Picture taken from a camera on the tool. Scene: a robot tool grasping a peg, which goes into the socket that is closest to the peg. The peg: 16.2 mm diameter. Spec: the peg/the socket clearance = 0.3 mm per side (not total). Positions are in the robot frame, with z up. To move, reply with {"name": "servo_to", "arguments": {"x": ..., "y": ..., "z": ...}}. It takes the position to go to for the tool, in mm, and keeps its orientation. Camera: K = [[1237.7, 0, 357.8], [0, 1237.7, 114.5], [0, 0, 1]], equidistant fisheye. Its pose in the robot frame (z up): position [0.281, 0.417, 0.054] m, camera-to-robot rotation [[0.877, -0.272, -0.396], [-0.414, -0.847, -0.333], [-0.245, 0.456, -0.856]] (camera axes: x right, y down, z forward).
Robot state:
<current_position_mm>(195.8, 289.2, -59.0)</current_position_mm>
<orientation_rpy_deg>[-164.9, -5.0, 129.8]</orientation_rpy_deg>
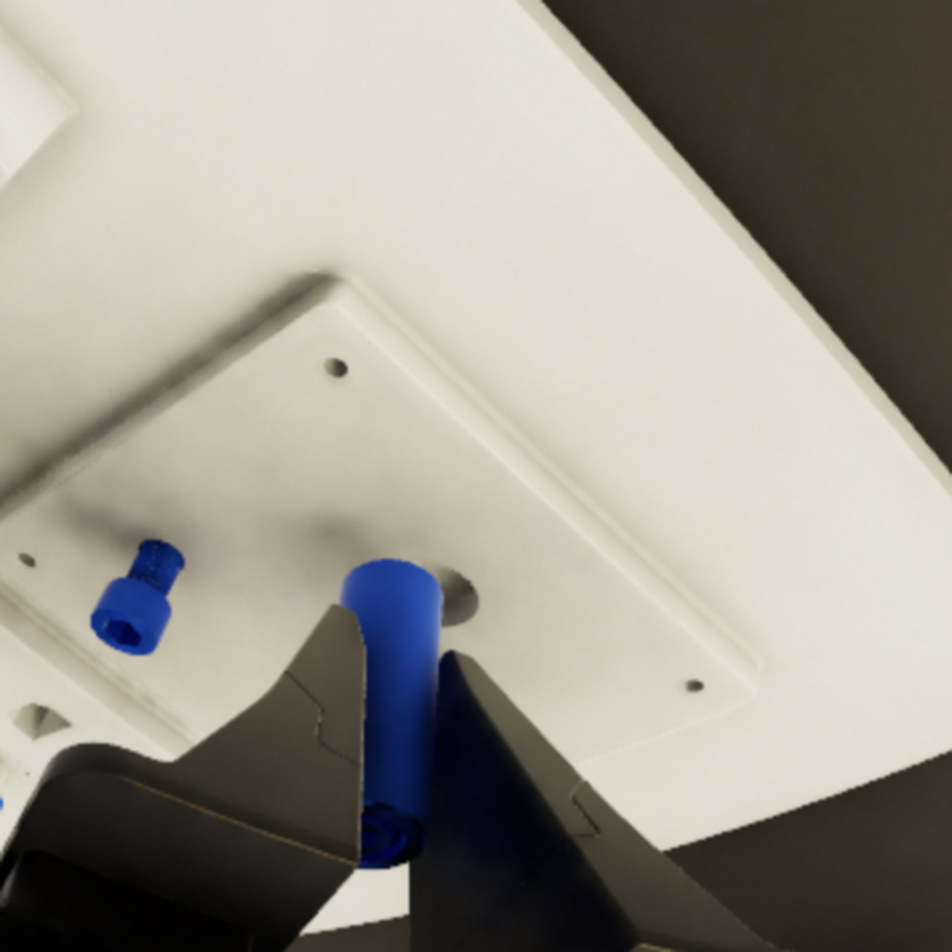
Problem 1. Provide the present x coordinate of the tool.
195.8
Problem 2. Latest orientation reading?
[-164.9, -5.0, 129.8]
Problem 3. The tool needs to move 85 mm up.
{"name": "servo_to", "arguments": {"x": 195.8, "y": 289.2, "z": 26.0}}
